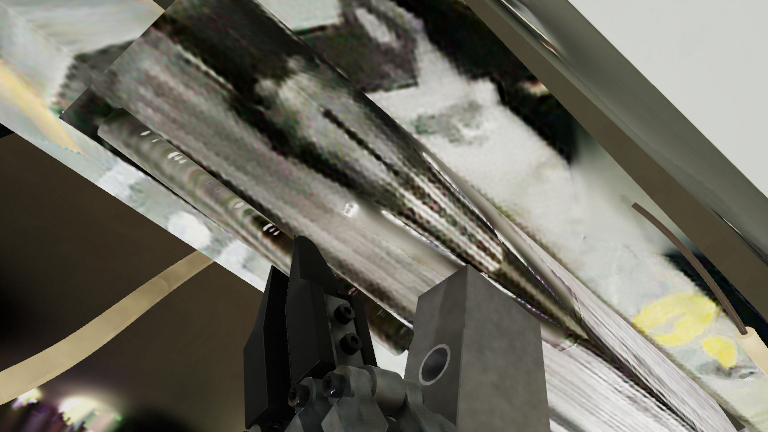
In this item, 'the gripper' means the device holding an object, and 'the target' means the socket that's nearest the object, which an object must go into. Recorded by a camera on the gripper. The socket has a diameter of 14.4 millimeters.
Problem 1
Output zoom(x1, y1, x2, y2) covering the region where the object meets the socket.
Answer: zoom(360, 290, 480, 410)
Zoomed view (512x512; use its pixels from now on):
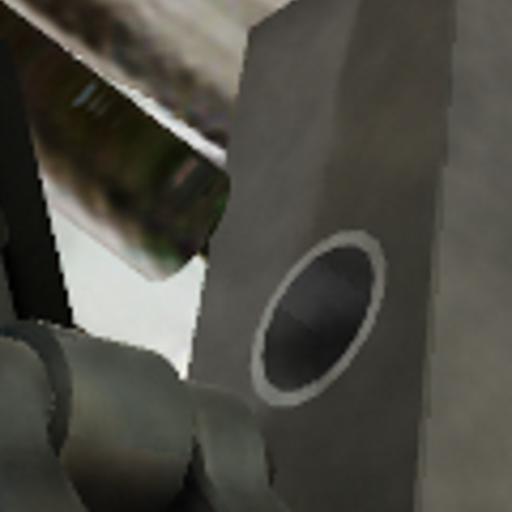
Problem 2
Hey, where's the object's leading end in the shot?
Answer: [186, 224]
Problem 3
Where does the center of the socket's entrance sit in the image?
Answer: [317, 316]
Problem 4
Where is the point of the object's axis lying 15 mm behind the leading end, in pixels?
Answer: [59, 129]
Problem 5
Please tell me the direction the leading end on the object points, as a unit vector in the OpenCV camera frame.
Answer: [0.76, 0.62, 0.20]
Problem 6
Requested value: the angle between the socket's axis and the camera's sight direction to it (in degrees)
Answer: 59°
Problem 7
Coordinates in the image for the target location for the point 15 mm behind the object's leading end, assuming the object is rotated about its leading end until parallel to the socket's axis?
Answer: [60, 134]
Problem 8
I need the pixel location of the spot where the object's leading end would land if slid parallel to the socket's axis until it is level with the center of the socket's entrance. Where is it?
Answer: [301, 307]
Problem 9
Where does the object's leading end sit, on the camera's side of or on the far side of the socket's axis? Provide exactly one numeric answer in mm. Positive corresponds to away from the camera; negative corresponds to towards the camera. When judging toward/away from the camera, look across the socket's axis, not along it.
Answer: +3.1
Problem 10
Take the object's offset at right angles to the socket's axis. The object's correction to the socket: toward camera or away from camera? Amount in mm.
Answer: Toward camera, 3.1 mm.
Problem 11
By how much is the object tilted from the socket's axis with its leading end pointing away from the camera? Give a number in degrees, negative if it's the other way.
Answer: -3
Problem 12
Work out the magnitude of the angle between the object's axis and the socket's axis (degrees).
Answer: 4°
